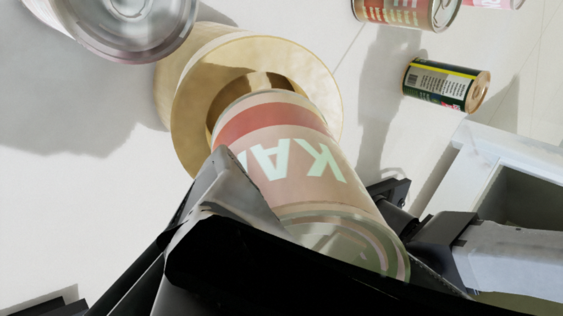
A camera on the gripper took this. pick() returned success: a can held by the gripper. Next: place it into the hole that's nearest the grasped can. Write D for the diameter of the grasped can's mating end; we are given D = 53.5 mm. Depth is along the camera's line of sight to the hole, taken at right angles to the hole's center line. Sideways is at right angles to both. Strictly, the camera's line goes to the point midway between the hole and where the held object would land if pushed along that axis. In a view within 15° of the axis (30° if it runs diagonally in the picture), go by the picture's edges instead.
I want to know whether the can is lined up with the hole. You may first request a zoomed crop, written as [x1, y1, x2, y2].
[110, 0, 420, 310]
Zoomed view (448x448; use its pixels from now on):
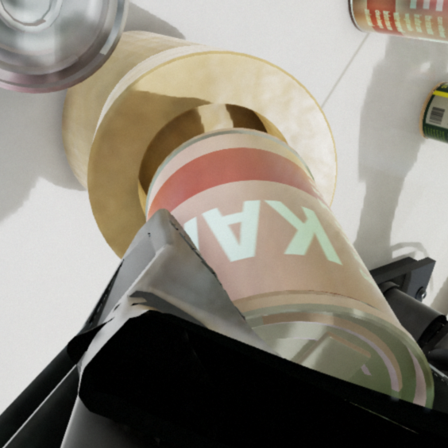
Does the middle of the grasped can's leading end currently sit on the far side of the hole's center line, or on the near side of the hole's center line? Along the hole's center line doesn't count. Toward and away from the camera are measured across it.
Far side
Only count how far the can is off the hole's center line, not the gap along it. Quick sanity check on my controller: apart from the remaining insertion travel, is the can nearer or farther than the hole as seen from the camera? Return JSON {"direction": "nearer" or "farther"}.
{"direction": "farther"}
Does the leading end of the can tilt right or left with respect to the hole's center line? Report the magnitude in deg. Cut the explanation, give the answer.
8° right
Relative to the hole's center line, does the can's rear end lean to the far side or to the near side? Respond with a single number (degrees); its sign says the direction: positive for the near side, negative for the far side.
-3
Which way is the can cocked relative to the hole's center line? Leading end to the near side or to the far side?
Near side
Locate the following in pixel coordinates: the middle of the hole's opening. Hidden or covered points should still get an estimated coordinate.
(219, 184)
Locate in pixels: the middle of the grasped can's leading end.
(233, 210)
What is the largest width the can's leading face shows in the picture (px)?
171
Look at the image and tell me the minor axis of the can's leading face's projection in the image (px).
151
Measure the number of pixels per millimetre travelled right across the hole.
2.9
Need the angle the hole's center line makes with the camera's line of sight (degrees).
20
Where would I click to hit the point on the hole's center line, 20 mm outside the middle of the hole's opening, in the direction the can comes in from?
(231, 204)
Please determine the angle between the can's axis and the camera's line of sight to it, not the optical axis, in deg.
28
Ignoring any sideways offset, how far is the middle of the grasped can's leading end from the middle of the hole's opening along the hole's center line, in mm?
19 mm
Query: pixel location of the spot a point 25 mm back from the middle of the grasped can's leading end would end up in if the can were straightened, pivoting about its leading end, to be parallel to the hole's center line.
(251, 242)
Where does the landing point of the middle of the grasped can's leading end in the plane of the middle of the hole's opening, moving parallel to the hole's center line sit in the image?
(221, 191)
